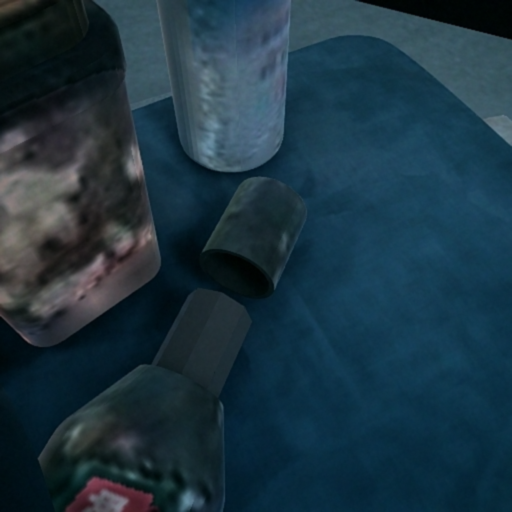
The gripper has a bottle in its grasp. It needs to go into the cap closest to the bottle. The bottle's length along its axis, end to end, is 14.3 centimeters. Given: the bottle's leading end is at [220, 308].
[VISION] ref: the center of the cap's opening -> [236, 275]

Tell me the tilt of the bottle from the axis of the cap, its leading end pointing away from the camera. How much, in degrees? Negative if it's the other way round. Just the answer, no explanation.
+1
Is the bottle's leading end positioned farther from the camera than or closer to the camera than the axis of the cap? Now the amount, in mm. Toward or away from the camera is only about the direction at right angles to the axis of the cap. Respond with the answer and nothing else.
2 mm farther
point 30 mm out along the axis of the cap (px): [196, 353]
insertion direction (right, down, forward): [0.38, -0.78, 0.50]
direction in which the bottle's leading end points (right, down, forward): [0.37, -0.77, 0.52]
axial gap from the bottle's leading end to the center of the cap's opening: 13 mm
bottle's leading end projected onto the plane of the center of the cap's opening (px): [235, 277]
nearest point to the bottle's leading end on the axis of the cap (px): [220, 306]
